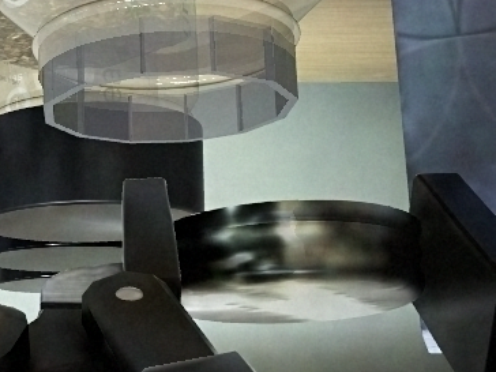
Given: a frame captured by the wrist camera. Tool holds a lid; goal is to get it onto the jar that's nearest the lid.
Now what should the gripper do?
Tilt the lid's tail end 5° to the far side, pivoting on its leading end. Move the lid 17 mm left and 25 mm to the near side. Then push it straight on.
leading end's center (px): x=283, y=235
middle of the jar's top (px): x=166, y=111
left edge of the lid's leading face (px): x=152, y=241
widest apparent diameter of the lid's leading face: 268 px
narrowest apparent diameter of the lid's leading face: 64 px
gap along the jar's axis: 16 mm
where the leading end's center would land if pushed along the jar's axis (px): x=278, y=145
